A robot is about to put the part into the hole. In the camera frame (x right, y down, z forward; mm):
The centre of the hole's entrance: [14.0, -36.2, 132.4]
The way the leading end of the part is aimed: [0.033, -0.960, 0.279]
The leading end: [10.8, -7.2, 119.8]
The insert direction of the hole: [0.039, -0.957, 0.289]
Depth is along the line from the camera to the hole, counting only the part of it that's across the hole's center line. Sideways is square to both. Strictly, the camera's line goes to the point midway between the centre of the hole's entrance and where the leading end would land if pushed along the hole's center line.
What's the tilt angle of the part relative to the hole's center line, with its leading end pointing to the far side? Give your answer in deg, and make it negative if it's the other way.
-0.6
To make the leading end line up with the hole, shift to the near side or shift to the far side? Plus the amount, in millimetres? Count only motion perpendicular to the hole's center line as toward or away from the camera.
3.9 mm to the far side
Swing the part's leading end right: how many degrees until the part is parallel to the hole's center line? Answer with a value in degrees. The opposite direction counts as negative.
0.3
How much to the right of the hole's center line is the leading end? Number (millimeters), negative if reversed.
-1.7
